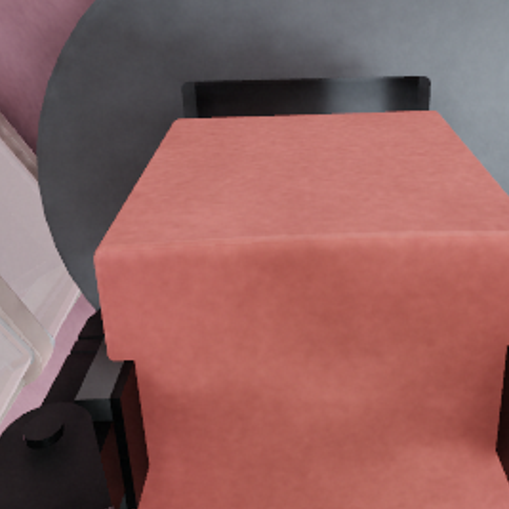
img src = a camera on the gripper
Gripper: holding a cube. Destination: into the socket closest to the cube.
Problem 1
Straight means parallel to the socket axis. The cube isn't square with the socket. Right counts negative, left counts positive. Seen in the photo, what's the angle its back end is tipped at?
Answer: -2°
